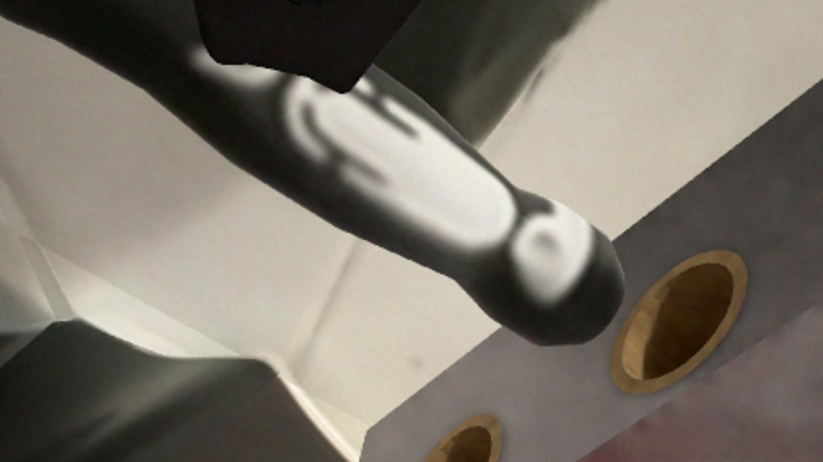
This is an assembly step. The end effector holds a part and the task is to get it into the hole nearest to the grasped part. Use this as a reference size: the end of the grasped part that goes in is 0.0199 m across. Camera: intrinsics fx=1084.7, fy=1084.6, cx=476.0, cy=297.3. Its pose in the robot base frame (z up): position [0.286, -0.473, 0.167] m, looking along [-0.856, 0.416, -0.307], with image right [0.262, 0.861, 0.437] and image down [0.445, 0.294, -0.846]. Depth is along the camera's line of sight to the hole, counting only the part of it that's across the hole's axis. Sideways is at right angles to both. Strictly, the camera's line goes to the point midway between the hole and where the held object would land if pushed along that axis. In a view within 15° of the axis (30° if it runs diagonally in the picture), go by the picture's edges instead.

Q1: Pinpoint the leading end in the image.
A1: (591,304)

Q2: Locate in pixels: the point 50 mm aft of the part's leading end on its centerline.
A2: (327,128)

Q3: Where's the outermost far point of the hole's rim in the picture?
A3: (649,299)

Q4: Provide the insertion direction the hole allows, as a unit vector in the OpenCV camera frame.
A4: [0.73, 0.59, 0.35]

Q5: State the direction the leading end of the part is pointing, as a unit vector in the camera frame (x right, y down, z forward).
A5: [0.75, 0.47, 0.47]

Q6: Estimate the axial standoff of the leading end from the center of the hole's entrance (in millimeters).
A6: 10.9 mm

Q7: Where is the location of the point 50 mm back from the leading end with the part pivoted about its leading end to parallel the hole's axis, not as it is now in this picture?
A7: (340,91)

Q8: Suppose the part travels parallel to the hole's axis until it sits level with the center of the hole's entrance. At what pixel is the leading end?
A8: (639,345)

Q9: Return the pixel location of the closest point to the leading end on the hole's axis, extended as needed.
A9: (627,277)

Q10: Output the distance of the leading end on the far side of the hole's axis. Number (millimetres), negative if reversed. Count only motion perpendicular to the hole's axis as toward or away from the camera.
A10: 3.3

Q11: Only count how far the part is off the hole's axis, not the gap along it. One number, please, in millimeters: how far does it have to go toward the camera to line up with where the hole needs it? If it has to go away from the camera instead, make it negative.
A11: +3.3 mm

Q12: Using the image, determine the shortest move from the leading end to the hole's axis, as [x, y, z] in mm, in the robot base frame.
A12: [2.6, 1.6, 6.7]

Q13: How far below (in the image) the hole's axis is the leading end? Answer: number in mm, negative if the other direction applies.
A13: 6.6

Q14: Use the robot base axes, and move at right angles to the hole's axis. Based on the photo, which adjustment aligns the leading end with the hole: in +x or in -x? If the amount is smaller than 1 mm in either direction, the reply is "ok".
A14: +x

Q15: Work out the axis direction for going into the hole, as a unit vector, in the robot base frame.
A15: [0.15, 0.95, -0.29]

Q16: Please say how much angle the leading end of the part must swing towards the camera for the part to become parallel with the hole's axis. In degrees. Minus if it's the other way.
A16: 8

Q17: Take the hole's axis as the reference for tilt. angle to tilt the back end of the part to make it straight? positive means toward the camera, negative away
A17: -8°

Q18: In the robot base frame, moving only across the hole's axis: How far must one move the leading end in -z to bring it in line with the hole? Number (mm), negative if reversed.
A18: -6.7

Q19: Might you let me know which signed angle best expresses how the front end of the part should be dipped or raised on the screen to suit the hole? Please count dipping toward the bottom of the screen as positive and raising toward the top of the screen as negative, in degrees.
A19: +5°

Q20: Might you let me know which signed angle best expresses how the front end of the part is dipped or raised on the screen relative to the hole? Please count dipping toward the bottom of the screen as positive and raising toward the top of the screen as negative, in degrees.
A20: -5°
